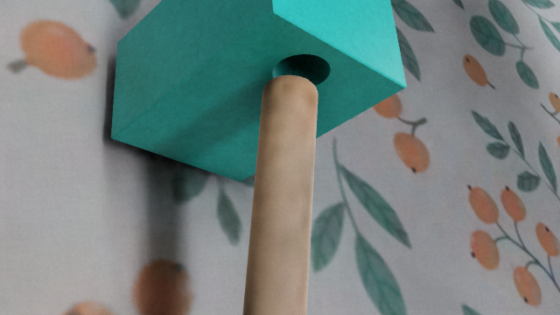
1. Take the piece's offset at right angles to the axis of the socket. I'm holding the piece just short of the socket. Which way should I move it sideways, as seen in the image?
Right.

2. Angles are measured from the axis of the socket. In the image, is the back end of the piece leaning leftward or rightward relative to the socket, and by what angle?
Leftward, 8°

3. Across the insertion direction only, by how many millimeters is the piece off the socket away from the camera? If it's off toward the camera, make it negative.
+2 mm

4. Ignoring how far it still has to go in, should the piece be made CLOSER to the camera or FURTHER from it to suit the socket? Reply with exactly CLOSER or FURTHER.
CLOSER

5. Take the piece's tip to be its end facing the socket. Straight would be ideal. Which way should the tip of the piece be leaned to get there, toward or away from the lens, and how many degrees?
Away from the lens, 6°
